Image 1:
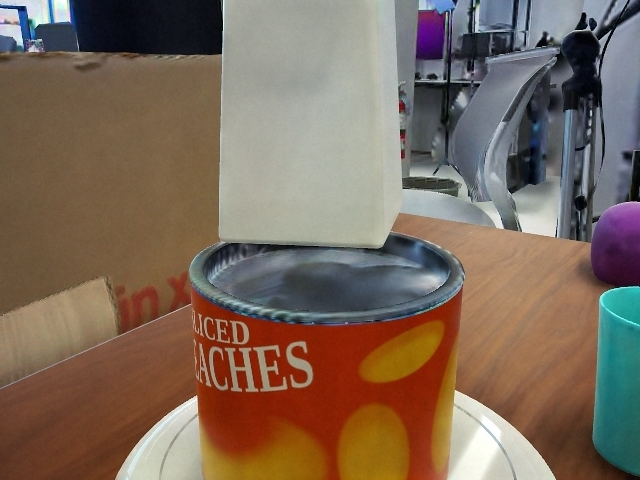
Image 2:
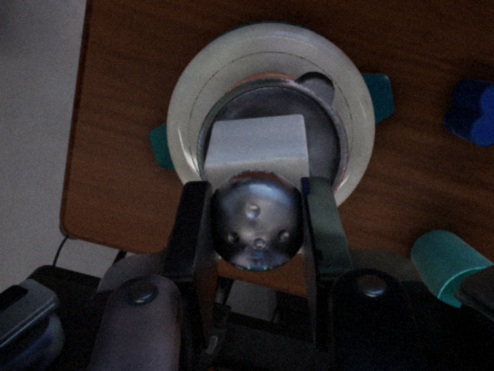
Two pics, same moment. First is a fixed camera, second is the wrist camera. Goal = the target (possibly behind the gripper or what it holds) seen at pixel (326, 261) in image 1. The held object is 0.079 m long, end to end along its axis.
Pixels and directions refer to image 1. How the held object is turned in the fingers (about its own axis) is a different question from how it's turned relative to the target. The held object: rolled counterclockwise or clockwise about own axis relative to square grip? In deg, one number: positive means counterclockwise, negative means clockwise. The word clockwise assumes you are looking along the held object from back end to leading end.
2
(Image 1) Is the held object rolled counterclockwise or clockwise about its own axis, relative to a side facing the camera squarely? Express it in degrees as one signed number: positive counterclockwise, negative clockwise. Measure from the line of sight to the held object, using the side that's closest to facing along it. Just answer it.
-14
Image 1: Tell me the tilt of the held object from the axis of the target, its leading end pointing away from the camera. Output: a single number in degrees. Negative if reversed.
0
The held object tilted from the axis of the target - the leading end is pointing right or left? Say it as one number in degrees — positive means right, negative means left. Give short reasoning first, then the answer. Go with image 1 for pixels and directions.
Leading end at [318, 224]
30 mm back along its center line: [313, 89]
If it were straight, that would be at [319, 89]
The difference has a component of 5.5 px left
At about 4.68 px/mm, that's 5.5 / 4.68 = 1.2 mm
Its back end leans asin(1.2 / 30) = 2° that way, so its leading end points right
So: 2
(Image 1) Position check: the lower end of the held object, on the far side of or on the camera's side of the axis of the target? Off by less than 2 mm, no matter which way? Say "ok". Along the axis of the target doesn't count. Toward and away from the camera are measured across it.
Camera's side
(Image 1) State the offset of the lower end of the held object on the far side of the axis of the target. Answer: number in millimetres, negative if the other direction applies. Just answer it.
-3.8
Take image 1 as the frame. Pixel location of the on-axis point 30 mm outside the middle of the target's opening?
[327, 134]
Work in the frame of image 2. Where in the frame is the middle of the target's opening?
[271, 156]
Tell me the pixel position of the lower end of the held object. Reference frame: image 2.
[261, 160]
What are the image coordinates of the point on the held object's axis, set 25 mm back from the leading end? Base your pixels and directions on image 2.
[260, 176]
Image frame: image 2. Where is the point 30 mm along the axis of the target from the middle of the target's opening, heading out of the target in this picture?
[272, 176]
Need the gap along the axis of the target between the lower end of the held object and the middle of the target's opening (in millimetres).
10.2
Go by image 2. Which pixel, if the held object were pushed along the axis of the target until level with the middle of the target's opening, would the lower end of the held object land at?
[261, 154]
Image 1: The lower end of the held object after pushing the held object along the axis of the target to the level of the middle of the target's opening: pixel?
[318, 266]
